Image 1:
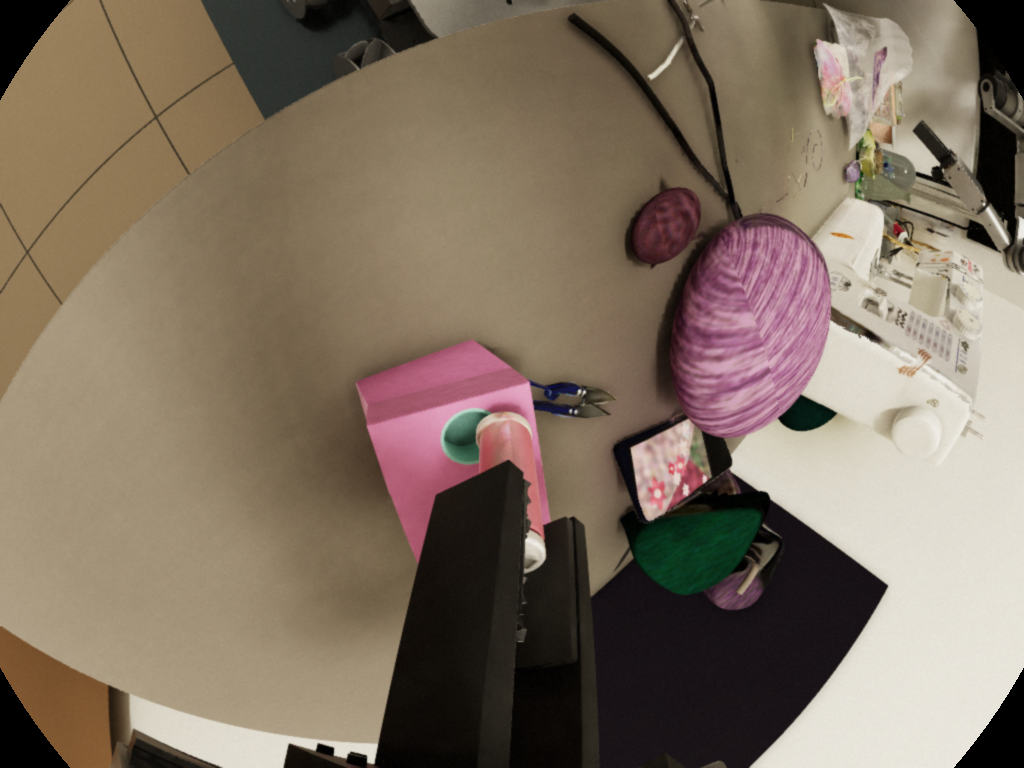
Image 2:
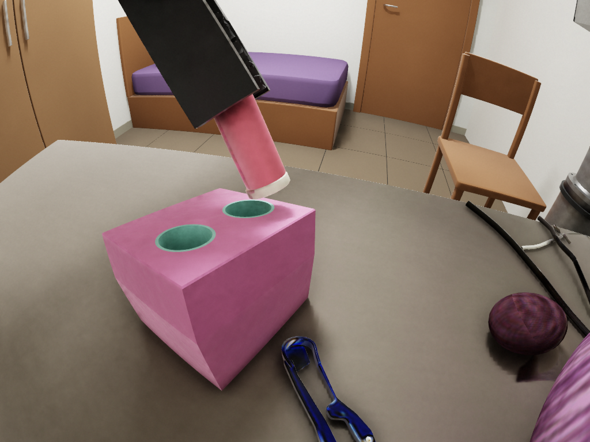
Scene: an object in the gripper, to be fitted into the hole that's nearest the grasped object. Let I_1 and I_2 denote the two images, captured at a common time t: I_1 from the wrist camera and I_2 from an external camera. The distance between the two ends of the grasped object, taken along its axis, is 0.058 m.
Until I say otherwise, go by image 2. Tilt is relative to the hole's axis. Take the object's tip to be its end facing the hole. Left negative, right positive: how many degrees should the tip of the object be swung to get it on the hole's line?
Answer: -21°
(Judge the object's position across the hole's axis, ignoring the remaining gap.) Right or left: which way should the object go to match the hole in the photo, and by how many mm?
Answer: Left, 10.6 mm
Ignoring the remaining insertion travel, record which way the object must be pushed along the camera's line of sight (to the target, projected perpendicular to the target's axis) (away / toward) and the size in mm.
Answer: Away, 4.7 mm
